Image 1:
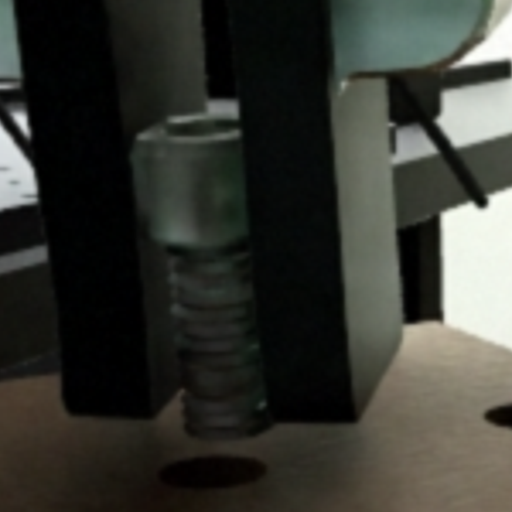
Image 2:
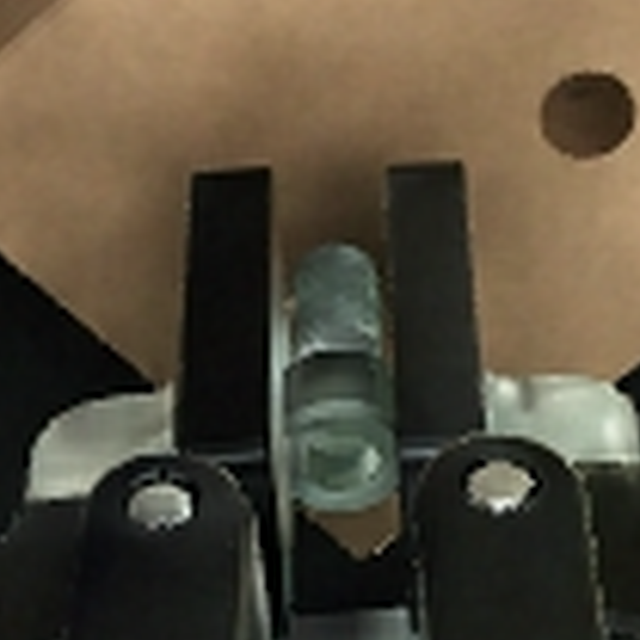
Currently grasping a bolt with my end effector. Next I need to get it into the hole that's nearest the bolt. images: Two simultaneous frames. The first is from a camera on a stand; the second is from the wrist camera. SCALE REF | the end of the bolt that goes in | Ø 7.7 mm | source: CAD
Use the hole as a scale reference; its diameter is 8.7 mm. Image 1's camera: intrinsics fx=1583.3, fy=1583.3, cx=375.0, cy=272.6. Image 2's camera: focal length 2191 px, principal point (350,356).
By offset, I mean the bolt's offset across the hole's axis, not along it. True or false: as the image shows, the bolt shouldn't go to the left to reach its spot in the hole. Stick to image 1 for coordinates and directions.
False
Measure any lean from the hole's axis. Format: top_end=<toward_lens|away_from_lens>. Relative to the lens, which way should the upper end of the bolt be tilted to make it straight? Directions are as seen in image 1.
top_end=away_from_lens
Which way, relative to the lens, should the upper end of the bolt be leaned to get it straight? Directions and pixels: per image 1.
Away from the lens
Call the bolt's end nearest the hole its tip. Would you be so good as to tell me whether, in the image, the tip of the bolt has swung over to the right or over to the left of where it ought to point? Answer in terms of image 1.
It has swung 2° over to the right.
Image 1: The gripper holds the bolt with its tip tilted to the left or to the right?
The tip is tilted to the right.
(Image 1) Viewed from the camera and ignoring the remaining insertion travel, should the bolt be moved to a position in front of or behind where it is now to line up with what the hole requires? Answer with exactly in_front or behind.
in_front
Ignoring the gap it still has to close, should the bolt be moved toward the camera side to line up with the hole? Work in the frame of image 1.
Yes
